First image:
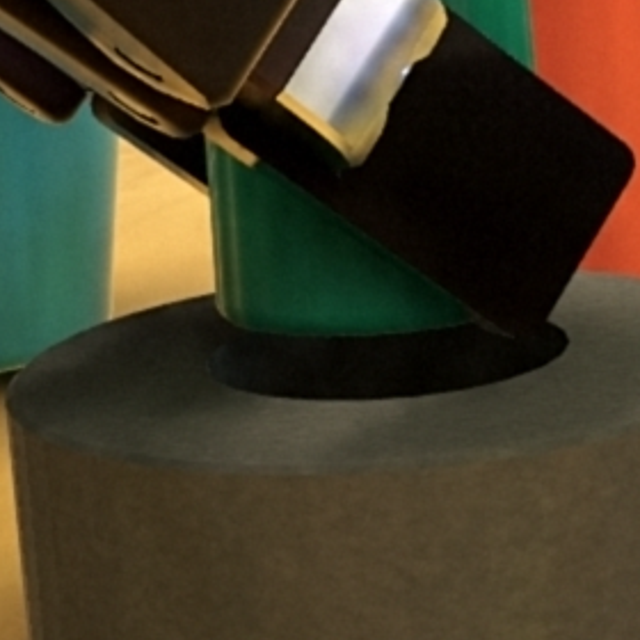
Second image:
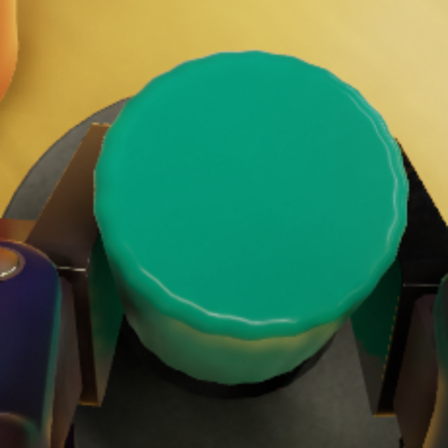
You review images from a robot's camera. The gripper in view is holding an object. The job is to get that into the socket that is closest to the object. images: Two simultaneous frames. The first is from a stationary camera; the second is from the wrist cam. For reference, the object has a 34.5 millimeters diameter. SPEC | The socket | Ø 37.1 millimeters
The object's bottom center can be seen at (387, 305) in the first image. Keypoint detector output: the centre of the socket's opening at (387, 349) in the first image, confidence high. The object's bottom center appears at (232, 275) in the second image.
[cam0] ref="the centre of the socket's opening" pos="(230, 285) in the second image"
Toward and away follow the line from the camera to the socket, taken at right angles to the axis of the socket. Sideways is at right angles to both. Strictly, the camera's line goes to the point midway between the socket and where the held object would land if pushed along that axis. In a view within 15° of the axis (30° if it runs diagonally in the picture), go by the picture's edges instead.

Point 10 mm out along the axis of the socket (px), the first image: (380, 254)
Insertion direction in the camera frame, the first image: [0.07, 0.99, 0.14]
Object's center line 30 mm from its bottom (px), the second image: (248, 205)
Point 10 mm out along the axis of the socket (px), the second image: (238, 269)
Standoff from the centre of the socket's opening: 4.5 mm
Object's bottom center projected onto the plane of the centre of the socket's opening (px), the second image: (229, 282)
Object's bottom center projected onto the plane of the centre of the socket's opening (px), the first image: (390, 348)
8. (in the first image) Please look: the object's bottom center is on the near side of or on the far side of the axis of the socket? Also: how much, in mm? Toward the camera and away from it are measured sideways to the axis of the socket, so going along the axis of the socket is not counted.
Far side, 0.3 mm
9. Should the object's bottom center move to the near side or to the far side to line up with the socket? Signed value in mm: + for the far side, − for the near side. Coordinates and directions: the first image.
-0.3
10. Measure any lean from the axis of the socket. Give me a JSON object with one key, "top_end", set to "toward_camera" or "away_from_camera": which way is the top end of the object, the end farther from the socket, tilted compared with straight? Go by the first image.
{"top_end": "away_from_camera"}
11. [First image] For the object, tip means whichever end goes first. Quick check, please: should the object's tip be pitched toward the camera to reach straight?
No
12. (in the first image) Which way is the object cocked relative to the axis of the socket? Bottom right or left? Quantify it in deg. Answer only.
0°
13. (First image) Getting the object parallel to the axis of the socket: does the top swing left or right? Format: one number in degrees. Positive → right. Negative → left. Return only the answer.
0
